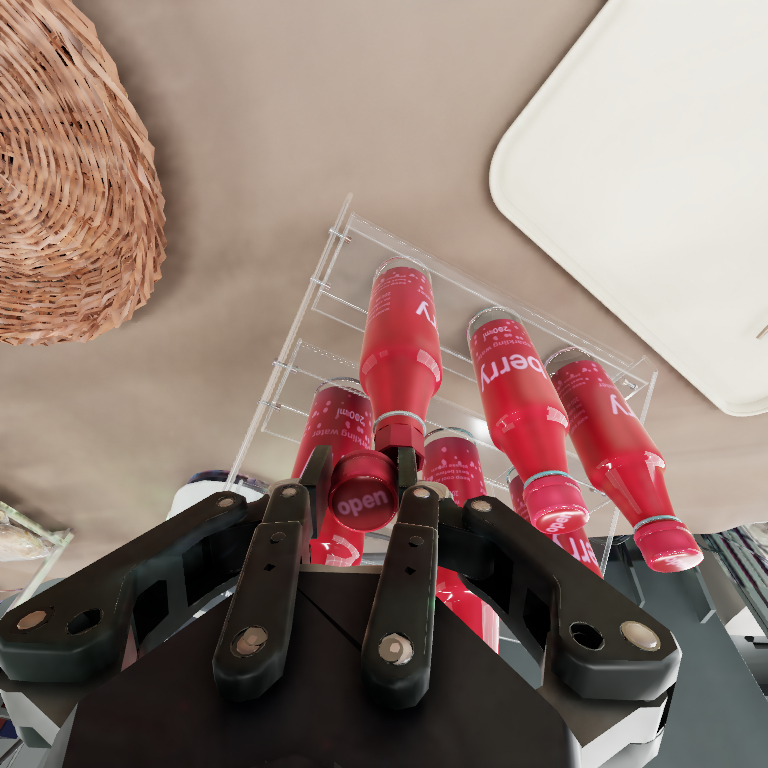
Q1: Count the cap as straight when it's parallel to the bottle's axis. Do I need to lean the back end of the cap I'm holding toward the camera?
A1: No.
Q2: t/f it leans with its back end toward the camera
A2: true
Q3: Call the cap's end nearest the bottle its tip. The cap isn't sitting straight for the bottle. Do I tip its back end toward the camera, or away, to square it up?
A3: Away
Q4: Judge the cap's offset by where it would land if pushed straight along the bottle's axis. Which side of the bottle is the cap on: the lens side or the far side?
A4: the far side
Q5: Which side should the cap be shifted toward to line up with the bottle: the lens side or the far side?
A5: the lens side
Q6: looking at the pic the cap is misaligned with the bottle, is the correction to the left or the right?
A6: to the right
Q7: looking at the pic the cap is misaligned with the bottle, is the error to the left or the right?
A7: to the left
